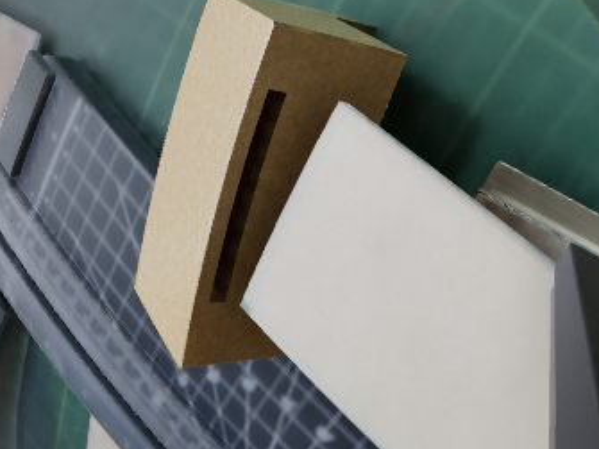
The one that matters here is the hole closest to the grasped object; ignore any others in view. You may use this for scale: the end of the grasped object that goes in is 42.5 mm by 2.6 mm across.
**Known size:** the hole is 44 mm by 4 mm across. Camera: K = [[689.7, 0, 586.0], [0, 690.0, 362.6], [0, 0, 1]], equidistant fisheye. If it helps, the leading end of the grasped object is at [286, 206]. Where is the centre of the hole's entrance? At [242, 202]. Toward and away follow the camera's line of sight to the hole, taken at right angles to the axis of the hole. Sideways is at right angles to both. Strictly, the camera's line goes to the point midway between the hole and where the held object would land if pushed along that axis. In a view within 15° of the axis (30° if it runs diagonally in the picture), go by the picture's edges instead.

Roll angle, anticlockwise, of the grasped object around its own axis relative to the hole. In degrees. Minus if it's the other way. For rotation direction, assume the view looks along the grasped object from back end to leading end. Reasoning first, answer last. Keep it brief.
Across its leading end, its midline runs from [243, 304] to [339, 99]
Matched to the hole, that would run from [252, 303] to [331, 97]
So it's rolled about 6° clockwise
=> -6
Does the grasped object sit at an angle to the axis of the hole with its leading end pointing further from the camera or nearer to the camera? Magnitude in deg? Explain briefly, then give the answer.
If it were straight, the grasped object would be seen about 39° from end-on
It's seen about 51° from end-on
Its back end leans 51 - 39 = 12° further from the camera, so its leading end points nearer to the camera
=> Nearer, 12°
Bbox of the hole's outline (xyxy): [208, 89, 287, 302]
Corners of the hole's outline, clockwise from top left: [268, 89], [287, 92], [225, 301], [208, 302]
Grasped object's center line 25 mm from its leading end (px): [375, 288]
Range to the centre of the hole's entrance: 13.4 cm
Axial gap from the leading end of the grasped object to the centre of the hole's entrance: 11.2 mm
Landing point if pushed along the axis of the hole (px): [260, 180]
